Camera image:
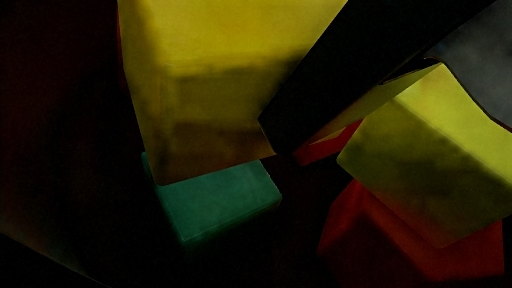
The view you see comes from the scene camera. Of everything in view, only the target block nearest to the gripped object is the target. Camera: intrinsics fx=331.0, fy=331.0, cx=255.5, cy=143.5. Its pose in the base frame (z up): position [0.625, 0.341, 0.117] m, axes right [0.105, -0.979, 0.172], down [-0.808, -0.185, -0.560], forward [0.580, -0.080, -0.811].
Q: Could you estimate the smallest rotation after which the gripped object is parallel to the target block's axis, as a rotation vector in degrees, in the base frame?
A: [-6, 2, 0]

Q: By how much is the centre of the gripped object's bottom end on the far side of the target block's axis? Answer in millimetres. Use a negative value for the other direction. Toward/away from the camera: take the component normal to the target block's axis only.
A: -0.5

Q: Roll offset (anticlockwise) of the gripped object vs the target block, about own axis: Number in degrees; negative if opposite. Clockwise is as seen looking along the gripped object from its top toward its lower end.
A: -5

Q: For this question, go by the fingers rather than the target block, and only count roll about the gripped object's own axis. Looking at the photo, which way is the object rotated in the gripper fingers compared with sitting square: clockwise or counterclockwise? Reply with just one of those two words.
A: clockwise

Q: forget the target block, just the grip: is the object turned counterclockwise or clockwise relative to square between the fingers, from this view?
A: clockwise

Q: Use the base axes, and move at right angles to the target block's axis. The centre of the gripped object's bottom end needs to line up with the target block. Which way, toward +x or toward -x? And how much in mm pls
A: +x, 0.4 mm

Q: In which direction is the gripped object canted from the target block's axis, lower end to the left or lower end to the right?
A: Left

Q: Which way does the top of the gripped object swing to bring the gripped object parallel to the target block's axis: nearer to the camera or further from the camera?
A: Further

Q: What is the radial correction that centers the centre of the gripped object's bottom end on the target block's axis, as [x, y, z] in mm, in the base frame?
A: [0.4, 2.6, 0.0]
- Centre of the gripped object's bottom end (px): (233, 104)
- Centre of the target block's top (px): (211, 174)
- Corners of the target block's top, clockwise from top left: (138, 151), (235, 118), (285, 197), (181, 247)
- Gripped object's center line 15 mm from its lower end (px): (251, 52)
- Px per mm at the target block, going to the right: 3.5
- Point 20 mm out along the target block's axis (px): (217, 134)
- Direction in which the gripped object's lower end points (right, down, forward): [-0.26, 0.51, 0.82]
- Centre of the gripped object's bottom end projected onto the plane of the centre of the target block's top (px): (220, 177)
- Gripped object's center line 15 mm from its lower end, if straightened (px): (243, 48)
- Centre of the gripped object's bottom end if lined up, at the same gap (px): (221, 100)
